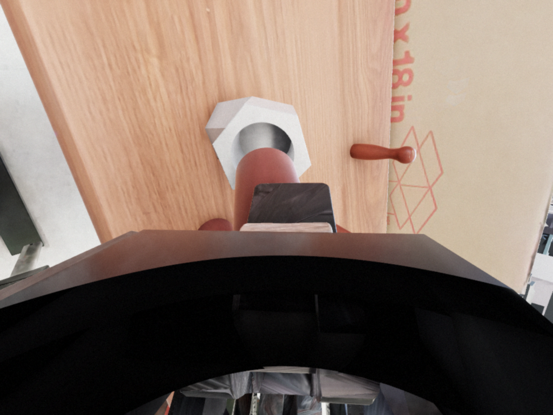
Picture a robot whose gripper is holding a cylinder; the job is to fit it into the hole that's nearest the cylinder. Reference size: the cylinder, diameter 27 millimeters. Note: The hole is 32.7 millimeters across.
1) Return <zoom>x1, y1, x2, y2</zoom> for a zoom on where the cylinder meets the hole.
<zoom>200, 90, 360, 250</zoom>
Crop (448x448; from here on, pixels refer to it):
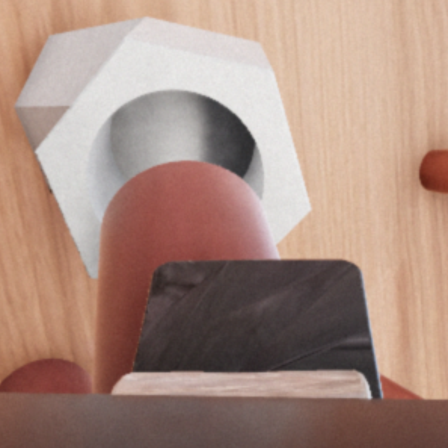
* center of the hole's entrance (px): (175, 182)
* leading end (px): (184, 237)
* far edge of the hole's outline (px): (164, 264)
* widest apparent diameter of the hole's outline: 179 px
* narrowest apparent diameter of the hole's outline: 173 px
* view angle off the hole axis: 16°
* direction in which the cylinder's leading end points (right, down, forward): [-0.10, -0.60, 0.79]
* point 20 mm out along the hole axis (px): (169, 217)
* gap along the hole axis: 20.3 mm
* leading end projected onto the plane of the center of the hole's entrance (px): (188, 199)
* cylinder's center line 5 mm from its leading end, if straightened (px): (183, 249)
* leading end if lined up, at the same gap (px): (169, 218)
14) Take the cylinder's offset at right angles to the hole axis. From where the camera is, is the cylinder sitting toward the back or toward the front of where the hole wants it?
back
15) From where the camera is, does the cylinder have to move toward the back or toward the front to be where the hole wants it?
front
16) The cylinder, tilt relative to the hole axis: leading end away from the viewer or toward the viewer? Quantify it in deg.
9° toward
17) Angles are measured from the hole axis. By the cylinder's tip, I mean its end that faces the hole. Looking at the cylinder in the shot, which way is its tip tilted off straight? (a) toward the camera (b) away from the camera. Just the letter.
a
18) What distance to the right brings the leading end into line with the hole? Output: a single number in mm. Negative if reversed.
-2.9
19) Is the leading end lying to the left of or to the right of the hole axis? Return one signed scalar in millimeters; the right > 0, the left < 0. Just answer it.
2.9
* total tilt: 12°
